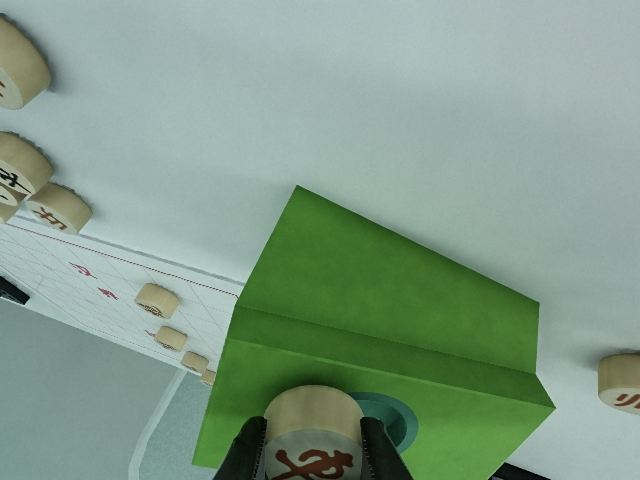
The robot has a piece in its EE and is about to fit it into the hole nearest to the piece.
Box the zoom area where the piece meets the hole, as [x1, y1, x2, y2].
[140, 110, 510, 480]
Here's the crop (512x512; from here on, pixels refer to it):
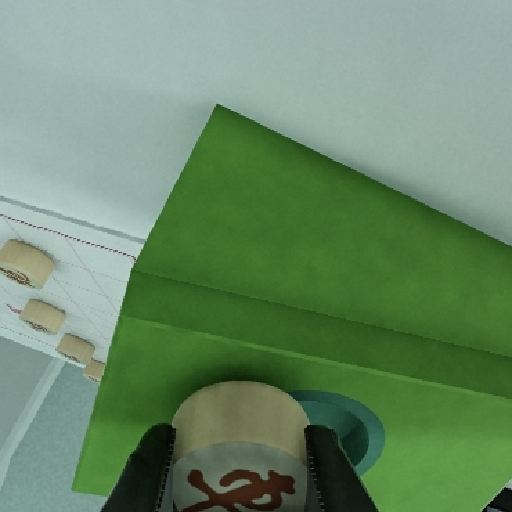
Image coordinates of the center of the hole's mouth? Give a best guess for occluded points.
(300, 446)
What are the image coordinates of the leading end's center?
(240, 428)
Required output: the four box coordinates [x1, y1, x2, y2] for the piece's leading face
[171, 377, 310, 473]
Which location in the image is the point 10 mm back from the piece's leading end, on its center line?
(239, 480)
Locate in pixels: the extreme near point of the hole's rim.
(299, 401)
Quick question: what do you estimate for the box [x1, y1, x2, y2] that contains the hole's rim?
[231, 401, 369, 485]
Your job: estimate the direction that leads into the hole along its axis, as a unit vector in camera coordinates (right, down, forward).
[-0.02, -0.51, 0.86]
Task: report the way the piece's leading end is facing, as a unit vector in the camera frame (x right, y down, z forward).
[0.01, -0.44, 0.90]
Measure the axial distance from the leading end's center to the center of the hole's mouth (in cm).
0.44 cm
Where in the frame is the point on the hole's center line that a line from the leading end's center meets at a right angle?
(302, 467)
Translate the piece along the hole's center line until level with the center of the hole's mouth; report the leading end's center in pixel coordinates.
(240, 406)
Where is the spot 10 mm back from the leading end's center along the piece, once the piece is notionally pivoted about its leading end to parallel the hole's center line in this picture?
(241, 483)
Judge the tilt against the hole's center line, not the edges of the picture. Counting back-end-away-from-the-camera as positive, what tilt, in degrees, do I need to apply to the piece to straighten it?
4.5 degrees
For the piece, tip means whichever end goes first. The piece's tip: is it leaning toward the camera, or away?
away
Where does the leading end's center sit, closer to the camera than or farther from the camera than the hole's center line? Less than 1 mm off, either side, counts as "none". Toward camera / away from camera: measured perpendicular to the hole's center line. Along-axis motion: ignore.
Closer
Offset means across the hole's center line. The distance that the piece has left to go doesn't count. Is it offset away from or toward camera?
Toward
